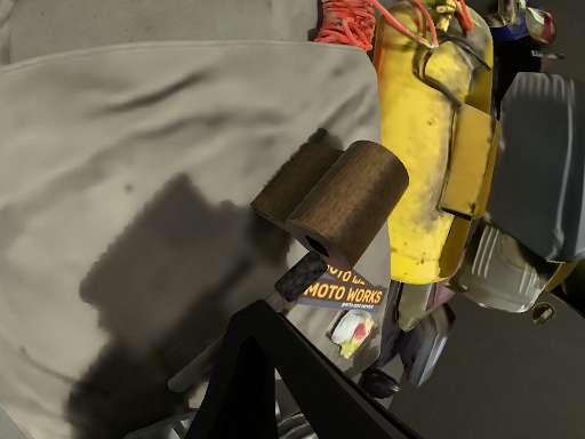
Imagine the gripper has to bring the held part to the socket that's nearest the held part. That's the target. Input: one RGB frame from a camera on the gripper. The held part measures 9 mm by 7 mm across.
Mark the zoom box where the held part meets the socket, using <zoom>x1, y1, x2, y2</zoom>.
<zoom>250, 200, 390, 340</zoom>
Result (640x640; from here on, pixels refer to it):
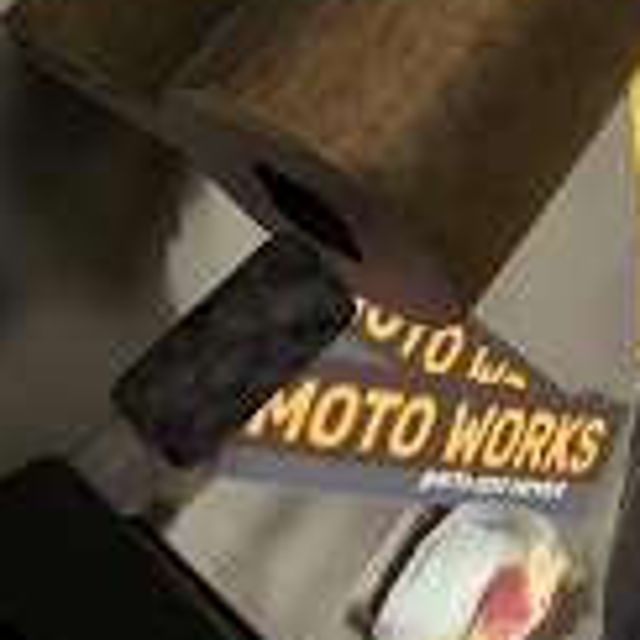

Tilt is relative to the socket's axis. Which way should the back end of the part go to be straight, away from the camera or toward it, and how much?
Toward the camera, 8 degrees.

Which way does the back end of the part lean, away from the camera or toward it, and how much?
Away from the camera, 8 degrees.

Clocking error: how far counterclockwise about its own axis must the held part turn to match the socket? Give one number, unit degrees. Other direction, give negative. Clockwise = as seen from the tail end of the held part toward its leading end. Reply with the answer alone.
-6

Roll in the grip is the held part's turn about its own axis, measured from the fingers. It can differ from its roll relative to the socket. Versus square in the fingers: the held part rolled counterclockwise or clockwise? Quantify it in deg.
clockwise, 7 degrees

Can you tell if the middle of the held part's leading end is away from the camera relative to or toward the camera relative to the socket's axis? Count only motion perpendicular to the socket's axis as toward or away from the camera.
toward

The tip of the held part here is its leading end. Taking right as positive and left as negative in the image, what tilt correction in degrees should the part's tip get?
-8°

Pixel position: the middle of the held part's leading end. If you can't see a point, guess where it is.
(327, 265)

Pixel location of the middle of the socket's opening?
(308, 213)

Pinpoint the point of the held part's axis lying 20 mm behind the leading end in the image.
(141, 438)

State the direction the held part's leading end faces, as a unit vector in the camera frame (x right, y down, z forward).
[0.73, -0.67, 0.11]

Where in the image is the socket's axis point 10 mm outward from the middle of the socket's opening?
(237, 302)

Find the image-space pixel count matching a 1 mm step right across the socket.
11.5

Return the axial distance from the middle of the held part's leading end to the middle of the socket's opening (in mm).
5 mm

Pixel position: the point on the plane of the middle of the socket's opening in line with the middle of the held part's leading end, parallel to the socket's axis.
(363, 218)

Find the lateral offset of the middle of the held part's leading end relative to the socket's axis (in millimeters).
10 mm
